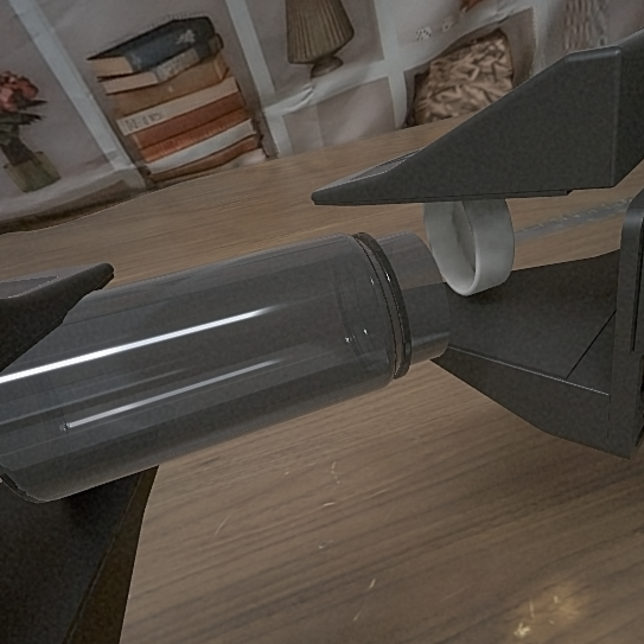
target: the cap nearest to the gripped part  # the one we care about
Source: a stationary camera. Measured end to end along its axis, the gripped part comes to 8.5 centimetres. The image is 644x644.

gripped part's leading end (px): x=418, y=295
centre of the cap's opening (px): x=447, y=236
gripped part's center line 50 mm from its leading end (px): x=203, y=357
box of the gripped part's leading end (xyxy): [391, 230, 450, 356]
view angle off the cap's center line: 69 degrees
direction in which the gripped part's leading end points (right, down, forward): [0.92, -0.30, 0.27]
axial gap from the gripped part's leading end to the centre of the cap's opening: 20.0 mm
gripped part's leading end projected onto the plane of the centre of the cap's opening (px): x=493, y=269
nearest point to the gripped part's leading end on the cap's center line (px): x=382, y=257

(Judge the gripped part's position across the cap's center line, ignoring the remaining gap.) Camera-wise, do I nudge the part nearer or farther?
farther

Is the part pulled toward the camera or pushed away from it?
pulled

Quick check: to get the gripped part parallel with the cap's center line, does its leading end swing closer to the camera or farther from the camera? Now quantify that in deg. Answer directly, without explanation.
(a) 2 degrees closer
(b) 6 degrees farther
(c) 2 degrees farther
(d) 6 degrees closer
d

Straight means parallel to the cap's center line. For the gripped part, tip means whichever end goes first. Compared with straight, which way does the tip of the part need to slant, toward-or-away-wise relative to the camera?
Toward the camera

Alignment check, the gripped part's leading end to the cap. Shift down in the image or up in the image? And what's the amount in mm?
up, 11.8 mm

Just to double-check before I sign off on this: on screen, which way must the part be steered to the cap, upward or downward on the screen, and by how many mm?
Upward, 11.8 mm

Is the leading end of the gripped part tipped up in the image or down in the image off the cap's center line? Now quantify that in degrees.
down, 3 degrees
